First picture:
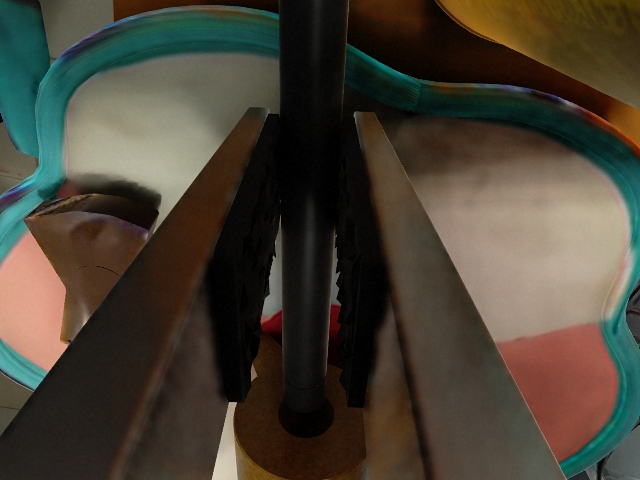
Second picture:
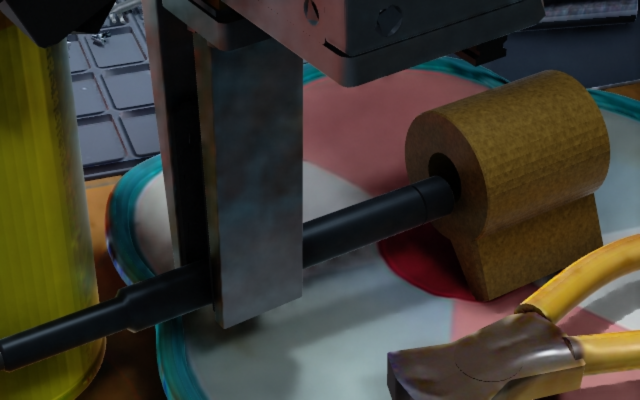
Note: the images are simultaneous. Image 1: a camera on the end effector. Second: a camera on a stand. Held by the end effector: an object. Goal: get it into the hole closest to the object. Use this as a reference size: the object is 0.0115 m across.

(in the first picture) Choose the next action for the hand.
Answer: Move the object 4.6 mm closer to the camera. Then guide it straight in.
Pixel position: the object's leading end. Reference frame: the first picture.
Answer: (303, 396)
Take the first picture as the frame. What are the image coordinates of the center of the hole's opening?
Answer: (306, 412)
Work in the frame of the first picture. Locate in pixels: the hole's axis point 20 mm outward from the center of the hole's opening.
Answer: (308, 359)
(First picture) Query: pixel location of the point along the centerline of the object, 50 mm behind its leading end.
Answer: (307, 244)
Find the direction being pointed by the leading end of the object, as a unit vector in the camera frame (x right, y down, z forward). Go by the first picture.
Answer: [-0.04, 0.84, 0.54]
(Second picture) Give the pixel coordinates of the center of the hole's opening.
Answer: (444, 178)
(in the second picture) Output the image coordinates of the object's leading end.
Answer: (442, 194)
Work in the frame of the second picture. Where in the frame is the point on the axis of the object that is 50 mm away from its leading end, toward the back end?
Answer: (291, 250)
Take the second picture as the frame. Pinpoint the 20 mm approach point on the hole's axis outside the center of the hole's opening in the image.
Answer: (385, 200)
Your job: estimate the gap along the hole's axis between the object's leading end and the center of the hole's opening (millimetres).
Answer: 1.1 mm
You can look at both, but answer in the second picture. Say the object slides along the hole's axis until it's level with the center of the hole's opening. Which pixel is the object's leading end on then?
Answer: (445, 193)
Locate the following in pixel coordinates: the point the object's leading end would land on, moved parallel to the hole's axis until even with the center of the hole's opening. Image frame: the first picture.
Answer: (303, 398)
